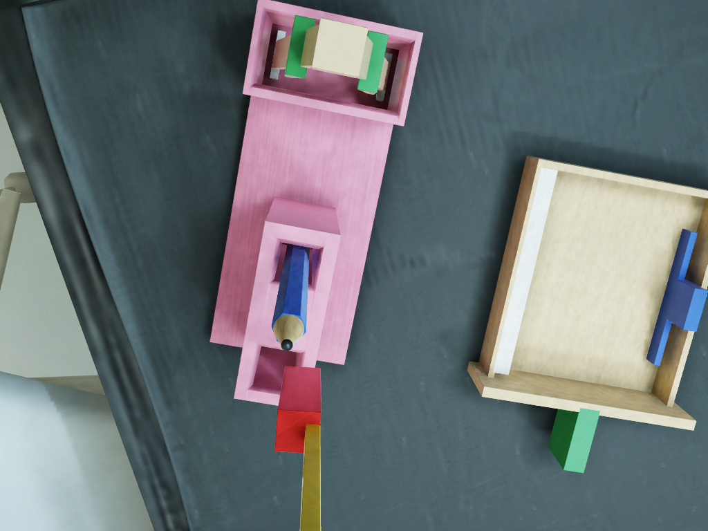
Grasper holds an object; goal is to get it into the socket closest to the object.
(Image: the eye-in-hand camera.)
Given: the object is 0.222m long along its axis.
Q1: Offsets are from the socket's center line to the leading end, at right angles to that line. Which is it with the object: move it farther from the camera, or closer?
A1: Move it farther from the camera, 4.9 mm.
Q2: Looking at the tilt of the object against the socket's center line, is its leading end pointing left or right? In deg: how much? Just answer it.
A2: 1° right
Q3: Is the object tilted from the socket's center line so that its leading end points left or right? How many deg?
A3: 1° right
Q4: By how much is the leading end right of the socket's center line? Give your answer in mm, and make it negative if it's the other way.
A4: 11.5
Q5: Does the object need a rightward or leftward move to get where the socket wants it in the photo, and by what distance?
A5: Leftward, 11.5 mm
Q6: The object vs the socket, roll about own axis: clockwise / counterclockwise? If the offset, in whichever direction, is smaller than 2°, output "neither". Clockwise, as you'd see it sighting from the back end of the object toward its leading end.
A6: Counterclockwise
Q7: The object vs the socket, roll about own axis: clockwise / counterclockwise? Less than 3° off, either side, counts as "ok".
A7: Counterclockwise
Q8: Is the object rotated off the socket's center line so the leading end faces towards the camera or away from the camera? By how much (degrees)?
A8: 5° away
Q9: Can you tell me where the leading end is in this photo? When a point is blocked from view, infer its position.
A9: [301, 384]
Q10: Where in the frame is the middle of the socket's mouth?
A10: [276, 370]
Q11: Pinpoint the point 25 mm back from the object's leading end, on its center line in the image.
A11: [300, 401]
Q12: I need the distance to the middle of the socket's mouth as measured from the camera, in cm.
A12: 35.1 cm
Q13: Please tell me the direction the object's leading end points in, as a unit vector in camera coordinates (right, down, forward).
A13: [-0.05, -0.12, 0.99]
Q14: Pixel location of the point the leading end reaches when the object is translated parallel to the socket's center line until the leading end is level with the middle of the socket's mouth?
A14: [302, 362]
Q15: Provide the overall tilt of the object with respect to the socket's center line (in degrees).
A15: 5
